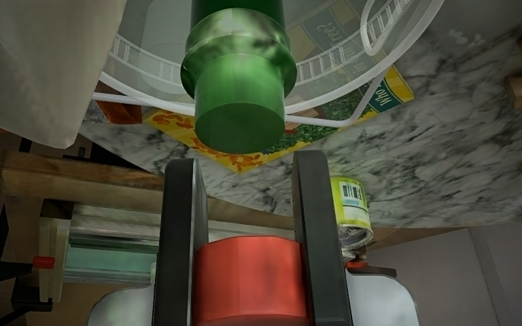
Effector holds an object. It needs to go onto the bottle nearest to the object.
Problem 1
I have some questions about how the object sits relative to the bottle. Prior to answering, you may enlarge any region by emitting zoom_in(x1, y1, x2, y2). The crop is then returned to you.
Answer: zoom_in(90, 16, 400, 326)
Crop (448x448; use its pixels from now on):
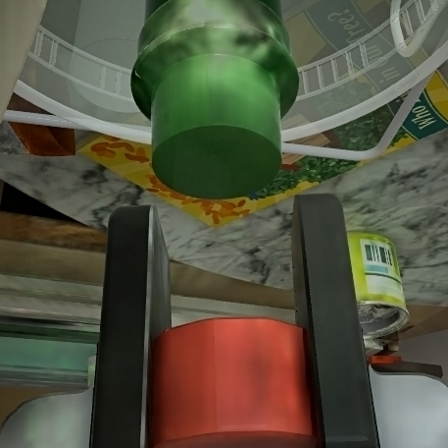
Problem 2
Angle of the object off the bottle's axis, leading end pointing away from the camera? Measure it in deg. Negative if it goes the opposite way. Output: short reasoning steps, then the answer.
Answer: Leading end at (232, 345)
10 mm back along its center line: (235, 416)
If it were straight, that would be at (235, 416)
The difference has a component of 0.0 px nearer to the camera
At about 1.71 px/mm, that's 0.0 / 1.71 = 0.0 mm
Its back end leans asin(0.0 / 10) = 0° that way
Answer: 0
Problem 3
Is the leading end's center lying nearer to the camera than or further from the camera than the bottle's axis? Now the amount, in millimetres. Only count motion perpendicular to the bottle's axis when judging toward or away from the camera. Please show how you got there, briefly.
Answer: Leading end at (232, 345), bottle at (217, 166)
Gap along the axis ≈ 26.4 mm
Pushed straight on, it lands at (226, 191)
Its miss has a component of 25.4 px further from the camera
Scale that way ≈ 3.48 px/mm
Offset = 25.4 / 3.48 = 7.3 mm
Answer: 7.3 mm further
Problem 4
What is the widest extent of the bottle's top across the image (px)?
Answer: 131
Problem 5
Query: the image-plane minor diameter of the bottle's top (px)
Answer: 76
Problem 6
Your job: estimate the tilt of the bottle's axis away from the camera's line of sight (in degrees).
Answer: 55
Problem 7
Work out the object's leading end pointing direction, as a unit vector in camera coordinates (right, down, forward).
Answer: [-0.04, -0.86, 0.51]
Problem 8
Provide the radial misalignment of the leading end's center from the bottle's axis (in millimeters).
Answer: 7.4
